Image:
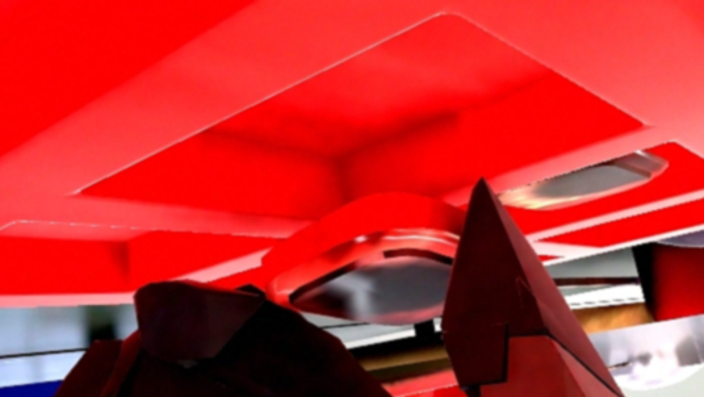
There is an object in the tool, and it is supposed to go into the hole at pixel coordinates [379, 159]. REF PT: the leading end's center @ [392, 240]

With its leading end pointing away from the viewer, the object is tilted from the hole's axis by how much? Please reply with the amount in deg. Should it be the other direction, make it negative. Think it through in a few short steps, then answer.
If it were straight, the object would be seen about 80° from end-on
It's seen about 68° from end-on
Its rear end leans 80 - 68 = 12° toward the viewer, so its leading end points away from the viewer
So: 12

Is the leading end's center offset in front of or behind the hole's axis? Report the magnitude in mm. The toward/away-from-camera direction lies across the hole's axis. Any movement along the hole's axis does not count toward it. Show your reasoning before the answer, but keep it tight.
Leading end at [392, 240], hole at [379, 159]
Gap along the axis ≈ 6.1 mm
Pushed straight in, it lands at [386, 205]
Its miss has a component of 45.5 px away from the viewer
Scale that way ≈ 1.73 px/mm
Offset = 45.5 / 1.73 = 26.3 mm
So: behind, 26.3 mm
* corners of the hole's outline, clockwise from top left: [74, 195], [462, 2], [646, 127], [344, 225]
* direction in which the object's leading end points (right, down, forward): [-0.14, -0.91, 0.39]
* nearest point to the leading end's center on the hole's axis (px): [387, 205]
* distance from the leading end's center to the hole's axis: 26.3 mm
